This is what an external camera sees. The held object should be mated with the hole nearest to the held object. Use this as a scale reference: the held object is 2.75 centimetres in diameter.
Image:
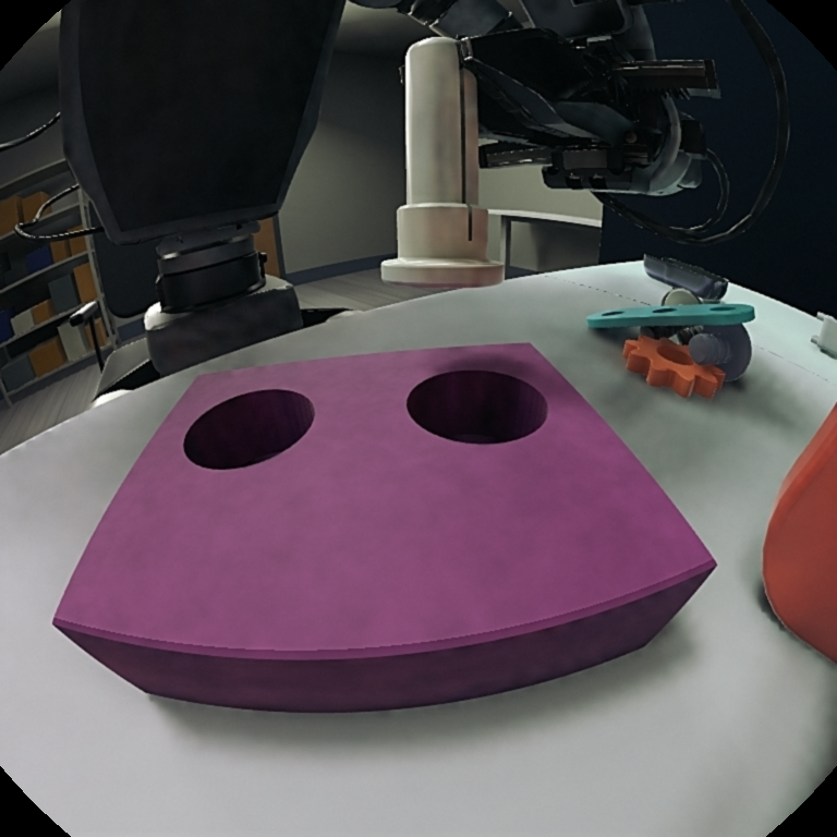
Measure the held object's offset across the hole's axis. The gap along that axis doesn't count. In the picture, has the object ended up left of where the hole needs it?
Yes

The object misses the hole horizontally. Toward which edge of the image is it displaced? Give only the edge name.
left

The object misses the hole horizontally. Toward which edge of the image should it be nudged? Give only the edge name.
right

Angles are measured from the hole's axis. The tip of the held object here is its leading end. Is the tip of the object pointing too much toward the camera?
Yes

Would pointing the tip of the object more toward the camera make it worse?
Yes

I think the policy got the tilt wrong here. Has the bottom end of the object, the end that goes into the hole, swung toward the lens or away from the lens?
toward

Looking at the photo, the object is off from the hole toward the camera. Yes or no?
No

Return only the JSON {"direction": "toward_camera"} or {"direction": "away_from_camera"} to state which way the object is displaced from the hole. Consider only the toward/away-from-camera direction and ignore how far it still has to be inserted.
{"direction": "away_from_camera"}

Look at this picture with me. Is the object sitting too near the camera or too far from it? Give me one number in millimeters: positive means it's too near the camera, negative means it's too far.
-14 mm
